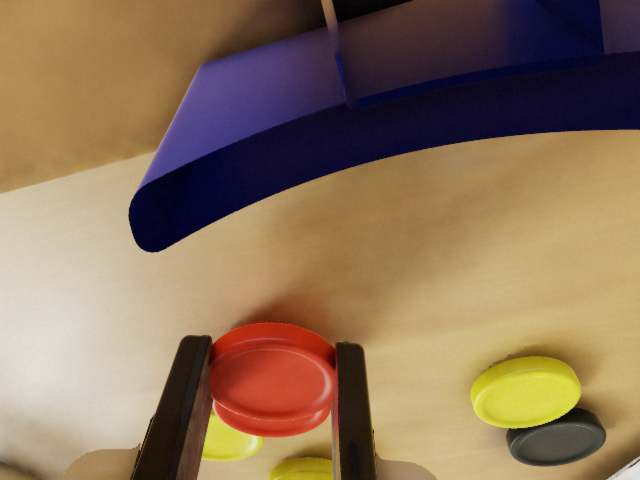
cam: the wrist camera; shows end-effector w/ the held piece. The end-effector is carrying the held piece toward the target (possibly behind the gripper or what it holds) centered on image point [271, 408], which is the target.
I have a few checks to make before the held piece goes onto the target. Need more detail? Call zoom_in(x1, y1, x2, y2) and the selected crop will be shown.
zoom_in(140, 160, 430, 450)
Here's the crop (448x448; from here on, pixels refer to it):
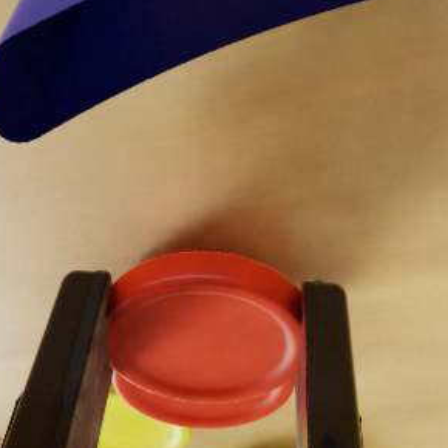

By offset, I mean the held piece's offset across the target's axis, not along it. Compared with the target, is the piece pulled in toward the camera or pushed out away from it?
Pulled in

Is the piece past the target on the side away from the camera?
No
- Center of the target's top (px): (203, 384)
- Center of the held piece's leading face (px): (207, 316)
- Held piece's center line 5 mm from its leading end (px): (205, 344)
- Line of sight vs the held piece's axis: 54°
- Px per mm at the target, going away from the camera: 3.2
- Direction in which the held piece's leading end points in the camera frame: [0.00, -0.64, 0.77]
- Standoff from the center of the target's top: 0 mm
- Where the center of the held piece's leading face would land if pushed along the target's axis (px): (207, 315)
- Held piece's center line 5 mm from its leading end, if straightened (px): (205, 344)
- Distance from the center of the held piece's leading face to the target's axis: 19 mm
